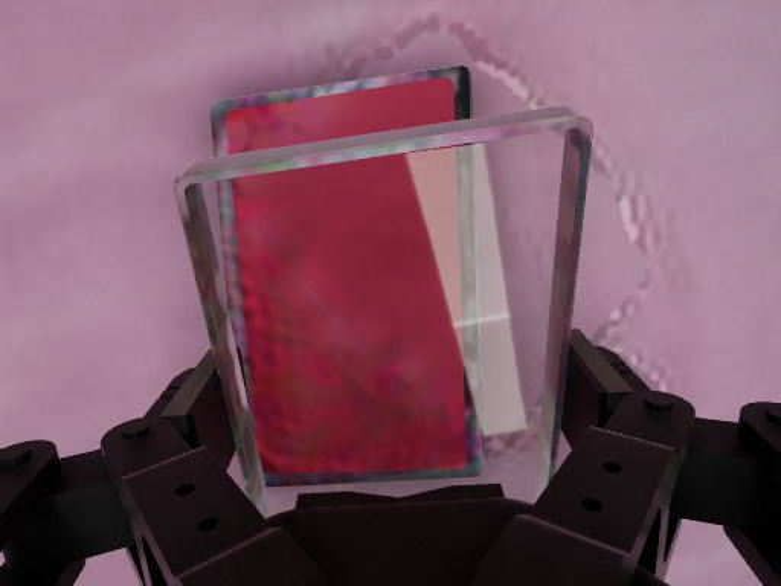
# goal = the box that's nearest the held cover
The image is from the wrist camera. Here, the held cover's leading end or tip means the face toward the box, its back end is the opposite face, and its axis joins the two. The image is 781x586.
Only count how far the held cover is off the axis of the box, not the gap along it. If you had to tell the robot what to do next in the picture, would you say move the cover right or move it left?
I'd say move it left.
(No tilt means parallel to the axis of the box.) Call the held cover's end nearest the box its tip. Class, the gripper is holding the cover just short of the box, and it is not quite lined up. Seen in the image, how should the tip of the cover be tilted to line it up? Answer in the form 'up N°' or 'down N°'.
down 19°
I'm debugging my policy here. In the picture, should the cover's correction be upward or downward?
Upward
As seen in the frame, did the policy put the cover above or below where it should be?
Below
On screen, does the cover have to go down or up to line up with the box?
Up
